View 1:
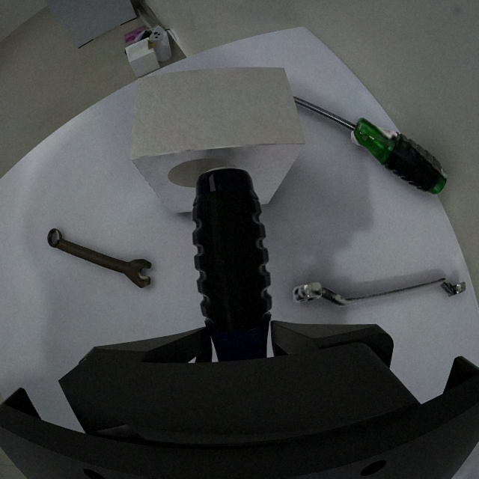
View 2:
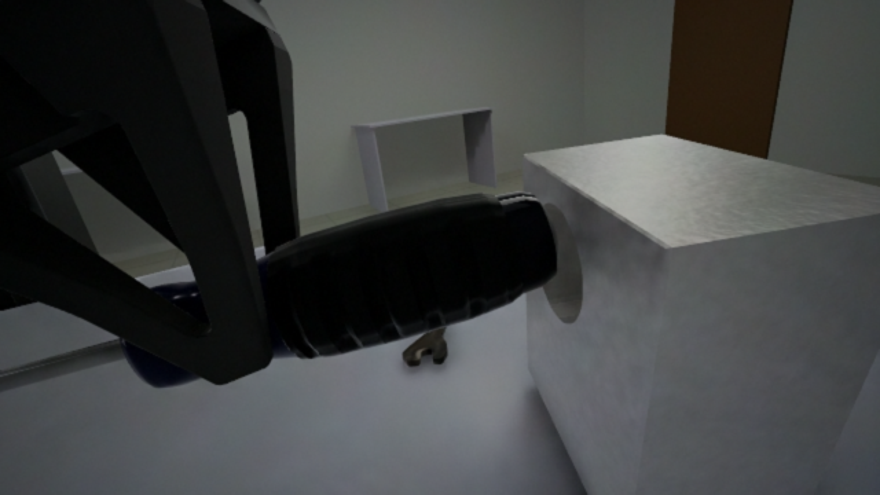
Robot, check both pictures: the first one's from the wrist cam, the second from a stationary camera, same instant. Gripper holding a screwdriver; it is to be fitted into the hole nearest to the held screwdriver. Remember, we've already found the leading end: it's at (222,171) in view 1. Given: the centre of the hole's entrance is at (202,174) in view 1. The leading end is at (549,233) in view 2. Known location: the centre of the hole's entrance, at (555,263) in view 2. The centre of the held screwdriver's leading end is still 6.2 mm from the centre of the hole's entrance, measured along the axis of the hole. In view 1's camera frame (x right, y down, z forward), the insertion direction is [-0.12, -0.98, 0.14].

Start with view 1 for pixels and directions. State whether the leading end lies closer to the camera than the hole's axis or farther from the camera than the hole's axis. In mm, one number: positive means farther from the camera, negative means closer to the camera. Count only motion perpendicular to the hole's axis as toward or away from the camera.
-15.9

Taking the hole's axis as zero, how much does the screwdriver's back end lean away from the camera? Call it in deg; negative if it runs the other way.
7

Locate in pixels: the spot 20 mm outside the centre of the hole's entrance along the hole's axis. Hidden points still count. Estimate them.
(205,208)

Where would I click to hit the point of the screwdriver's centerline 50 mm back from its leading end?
(233,273)

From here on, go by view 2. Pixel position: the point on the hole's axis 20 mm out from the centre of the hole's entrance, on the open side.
(494,273)

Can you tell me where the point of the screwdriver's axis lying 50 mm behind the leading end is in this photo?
(376,279)

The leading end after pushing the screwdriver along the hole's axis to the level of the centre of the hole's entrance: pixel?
(570,230)

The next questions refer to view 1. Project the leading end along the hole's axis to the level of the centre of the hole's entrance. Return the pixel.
(221,160)

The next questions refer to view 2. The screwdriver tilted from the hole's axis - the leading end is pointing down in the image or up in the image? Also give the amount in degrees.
Up, 6°

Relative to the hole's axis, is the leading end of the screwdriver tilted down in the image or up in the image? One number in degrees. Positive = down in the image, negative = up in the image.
-6
